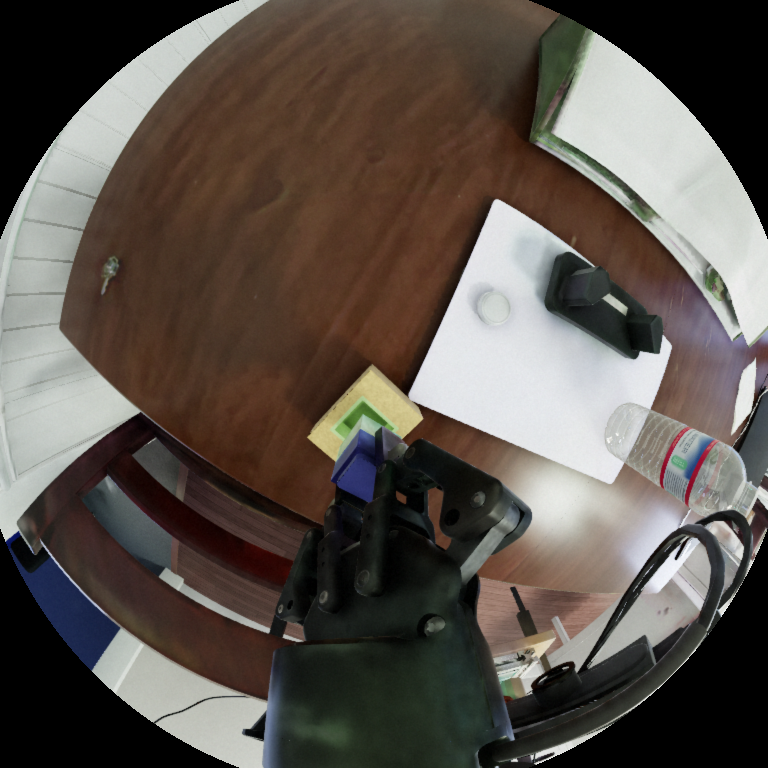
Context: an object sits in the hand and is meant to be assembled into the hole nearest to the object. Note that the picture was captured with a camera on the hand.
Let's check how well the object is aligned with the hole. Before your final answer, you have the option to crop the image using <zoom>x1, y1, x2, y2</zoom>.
<zoom>290, 390, 430, 530</zoom>
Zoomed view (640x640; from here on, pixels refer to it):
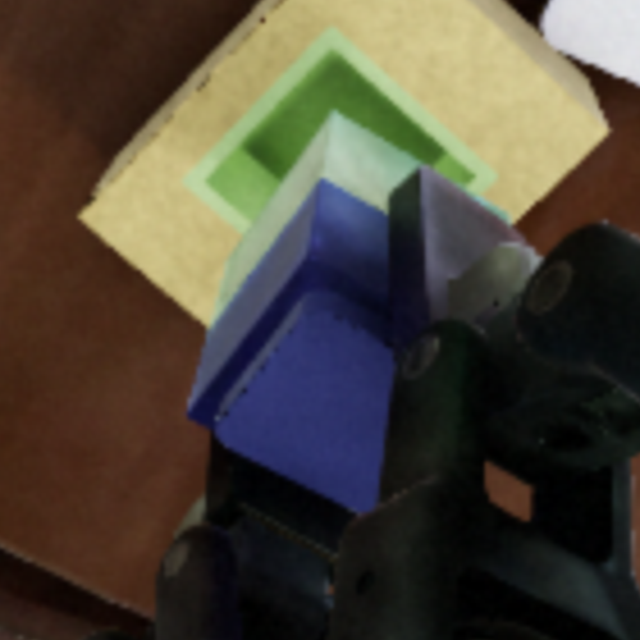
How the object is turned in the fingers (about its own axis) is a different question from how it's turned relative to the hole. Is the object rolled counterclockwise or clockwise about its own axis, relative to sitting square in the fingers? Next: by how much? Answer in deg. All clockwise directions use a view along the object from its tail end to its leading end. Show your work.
Across its leading end, its midline runs from [277, 186] to [452, 284]
Square in the fingers, that would run from [287, 174] to [442, 295]
So it's rolled about 9° counterclockwise
=> 9° counterclockwise
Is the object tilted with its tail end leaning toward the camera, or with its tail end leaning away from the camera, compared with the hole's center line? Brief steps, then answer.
Leading end at [366, 236]
30 mm back along its center line: [354, 355]
If it were straight, that would be at [357, 327]
The difference has a component of 29.4 px away from the camera
At about 6.54 px/mm, that's 29.4 / 6.54 = 4.5 mm
Its tail end leans asin(4.5 / 30) = 9° that way, so its leading end points toward the camera
=> away
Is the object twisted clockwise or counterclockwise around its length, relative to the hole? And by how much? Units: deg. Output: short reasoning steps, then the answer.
Across its leading end, its midline runs from [277, 186] to [452, 284]
Matched to the hole, that would run from [288, 174] to [441, 295]
So it's rolled about 10° counterclockwise
=> 10° counterclockwise
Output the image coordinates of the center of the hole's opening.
[338, 179]
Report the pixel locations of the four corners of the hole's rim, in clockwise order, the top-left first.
[332, 47], [476, 176], [345, 302], [202, 181]
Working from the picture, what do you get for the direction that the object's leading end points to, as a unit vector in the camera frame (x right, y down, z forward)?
[0.01, -0.35, 0.94]
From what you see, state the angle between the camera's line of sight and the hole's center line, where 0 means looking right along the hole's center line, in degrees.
22
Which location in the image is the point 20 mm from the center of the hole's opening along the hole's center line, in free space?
[330, 225]
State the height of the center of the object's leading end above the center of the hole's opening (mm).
24.0
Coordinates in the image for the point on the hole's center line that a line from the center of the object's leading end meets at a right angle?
[328, 236]
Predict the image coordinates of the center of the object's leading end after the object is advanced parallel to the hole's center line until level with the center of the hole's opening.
[372, 180]
